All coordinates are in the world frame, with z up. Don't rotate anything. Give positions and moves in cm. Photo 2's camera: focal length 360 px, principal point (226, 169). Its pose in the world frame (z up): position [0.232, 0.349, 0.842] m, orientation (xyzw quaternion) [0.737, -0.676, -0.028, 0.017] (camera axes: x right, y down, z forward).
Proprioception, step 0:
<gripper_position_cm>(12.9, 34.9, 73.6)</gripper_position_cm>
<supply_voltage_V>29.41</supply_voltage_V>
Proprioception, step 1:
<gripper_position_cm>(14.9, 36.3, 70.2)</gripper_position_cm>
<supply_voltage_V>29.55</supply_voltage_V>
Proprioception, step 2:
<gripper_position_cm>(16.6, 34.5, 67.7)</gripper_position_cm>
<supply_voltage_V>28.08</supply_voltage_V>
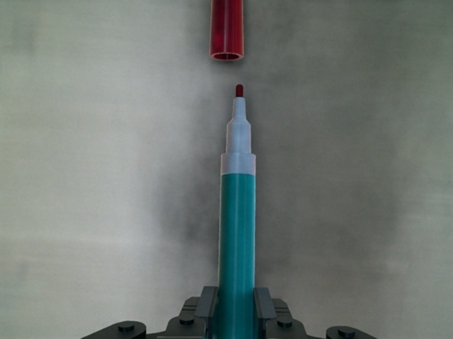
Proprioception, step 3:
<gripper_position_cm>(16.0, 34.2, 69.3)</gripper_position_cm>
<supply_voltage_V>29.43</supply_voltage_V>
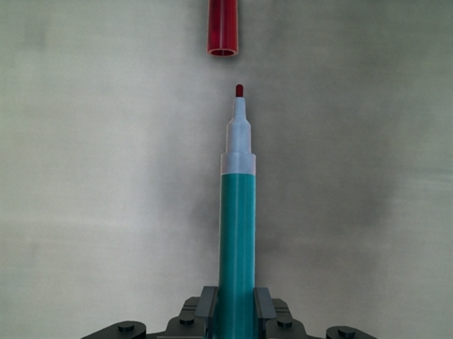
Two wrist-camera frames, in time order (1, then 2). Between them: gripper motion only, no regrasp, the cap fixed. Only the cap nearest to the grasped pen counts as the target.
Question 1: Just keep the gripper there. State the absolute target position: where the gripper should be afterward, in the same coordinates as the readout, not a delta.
(16.0, 34.2, 69.3)
